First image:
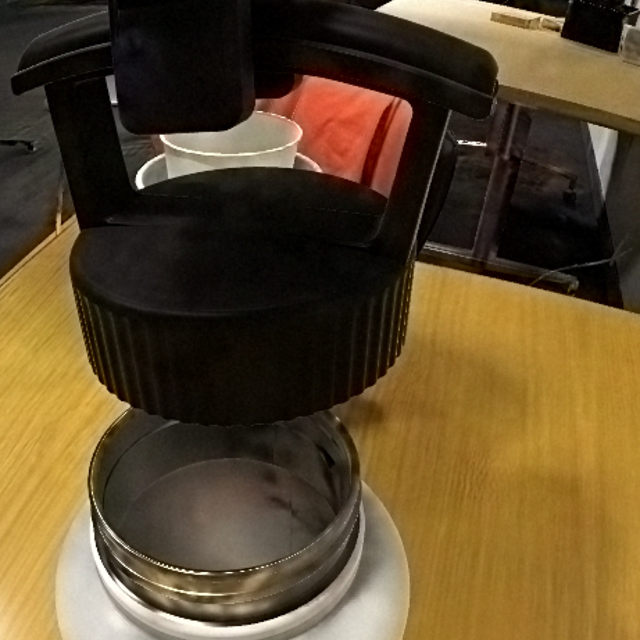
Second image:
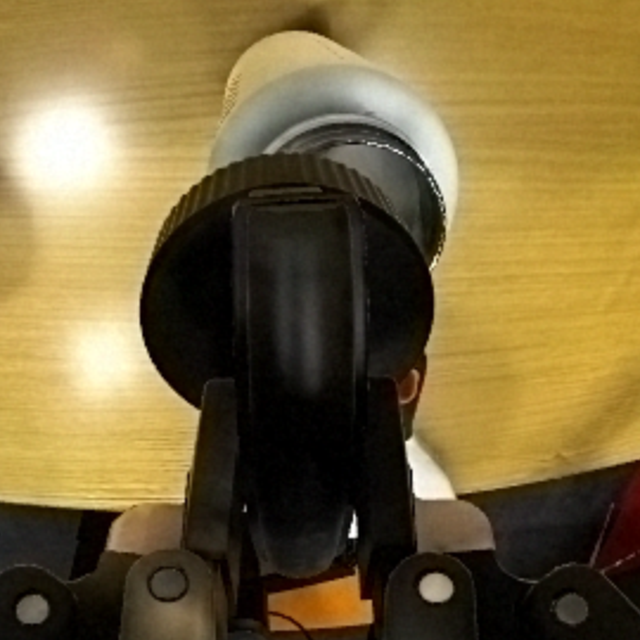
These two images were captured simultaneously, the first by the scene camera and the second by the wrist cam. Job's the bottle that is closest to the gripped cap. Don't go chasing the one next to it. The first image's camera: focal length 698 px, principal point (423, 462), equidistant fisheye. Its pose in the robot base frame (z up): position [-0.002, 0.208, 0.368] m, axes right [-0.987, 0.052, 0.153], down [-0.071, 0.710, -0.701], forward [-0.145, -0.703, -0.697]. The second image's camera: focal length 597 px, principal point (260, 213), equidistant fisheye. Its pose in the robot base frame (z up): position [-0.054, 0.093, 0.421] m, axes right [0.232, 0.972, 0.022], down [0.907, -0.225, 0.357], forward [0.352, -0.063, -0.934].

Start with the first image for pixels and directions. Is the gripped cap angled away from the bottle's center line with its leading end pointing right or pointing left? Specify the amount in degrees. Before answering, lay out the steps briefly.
Leading end at (246, 323)
30 mm back along its center line: (240, 192)
If it were straight, that would be at (247, 193)
The difference has a component of 7.3 px left
At about 5.28 px/mm, that's 7.3 / 5.28 = 1.4 mm
Its rear end leans asin(1.4 / 30) = 3° that way, so its leading end points right
=> Right, 3°

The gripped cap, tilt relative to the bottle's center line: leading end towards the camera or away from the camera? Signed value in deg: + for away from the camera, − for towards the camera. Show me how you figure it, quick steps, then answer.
If it were straight, the gripped cap would be seen about 56° from end-on
It's seen about 57° from end-on
Its rear end leans 57 - 56 = 1° away from the camera, so its leading end points towards the camera
=> -1

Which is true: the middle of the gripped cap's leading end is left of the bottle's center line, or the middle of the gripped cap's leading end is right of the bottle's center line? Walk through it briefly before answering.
Leading end at (246, 323), bottle at (222, 462)
Gap along the axis ≈ 20.7 mm
Pushed straight on, it lands at (246, 398)
Its miss has a component of 27.1 px right
Scale that way ≈ 4.52 px/mm
Offset = 27.1 / 4.52 = 6.0 mm
=> Right

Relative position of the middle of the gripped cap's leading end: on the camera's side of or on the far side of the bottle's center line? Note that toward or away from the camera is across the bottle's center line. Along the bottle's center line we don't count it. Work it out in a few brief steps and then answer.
The first image: leading end at (246, 323), bottle at (222, 462)
The second image: leading end at (283, 277), bottle at (351, 236)
Let g be the gap along the axis, d the offset away from the first image's camera, and s the offset to the right in the first image
s ≈ 6.0 mm
In the first image it looks 28.7 mm out along the axis: 0.7 g + 0.71 d - 0.02 s = 28.7
In the second image it looks -20.1 mm across the axis (right is positive): -1.0 d + 0.01 s = -20.1
Solving: g = 20.7 mm, d = 20.2 mm
=> Far side
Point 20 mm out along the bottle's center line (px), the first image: (217, 387)
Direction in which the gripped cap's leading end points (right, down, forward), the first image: [-0.10, 0.71, 0.69]
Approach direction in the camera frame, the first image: [-0.15, 0.70, 0.70]
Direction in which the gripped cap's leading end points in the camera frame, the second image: [-0.02, -0.40, 0.91]
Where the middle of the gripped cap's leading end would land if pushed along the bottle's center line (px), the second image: (279, 244)

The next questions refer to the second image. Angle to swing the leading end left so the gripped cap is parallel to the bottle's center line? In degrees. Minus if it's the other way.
1

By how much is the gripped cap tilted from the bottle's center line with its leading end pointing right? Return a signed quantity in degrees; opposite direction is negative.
1
